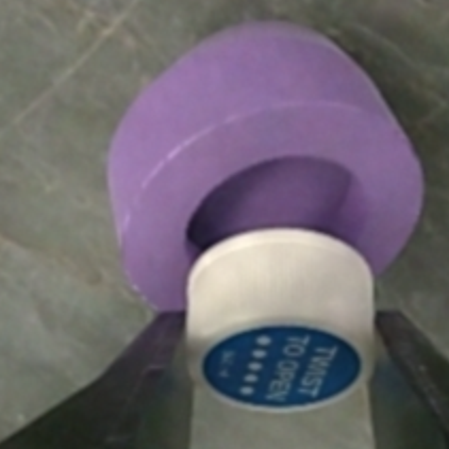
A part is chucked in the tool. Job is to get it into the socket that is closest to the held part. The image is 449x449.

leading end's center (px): [280, 286]
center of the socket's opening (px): [278, 230]
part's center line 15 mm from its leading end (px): [281, 365]
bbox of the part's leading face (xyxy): [188, 228, 370, 336]
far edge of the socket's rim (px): [299, 287]
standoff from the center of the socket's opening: 8.7 mm
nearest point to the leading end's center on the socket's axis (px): [292, 266]
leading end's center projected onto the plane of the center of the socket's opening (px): [267, 250]
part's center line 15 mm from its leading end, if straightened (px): [305, 357]
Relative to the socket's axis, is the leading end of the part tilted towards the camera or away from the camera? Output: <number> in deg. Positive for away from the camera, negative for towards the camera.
-2.2
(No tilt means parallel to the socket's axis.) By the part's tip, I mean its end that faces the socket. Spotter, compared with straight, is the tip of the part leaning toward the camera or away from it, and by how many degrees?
Toward the camera, 2.2°
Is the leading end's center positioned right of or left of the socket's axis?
left
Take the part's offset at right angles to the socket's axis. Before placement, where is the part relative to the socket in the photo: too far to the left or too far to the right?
It's too far to the left.
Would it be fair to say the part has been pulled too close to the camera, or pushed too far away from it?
pushed
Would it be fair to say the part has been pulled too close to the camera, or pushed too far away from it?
pushed
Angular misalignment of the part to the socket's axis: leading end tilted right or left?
right
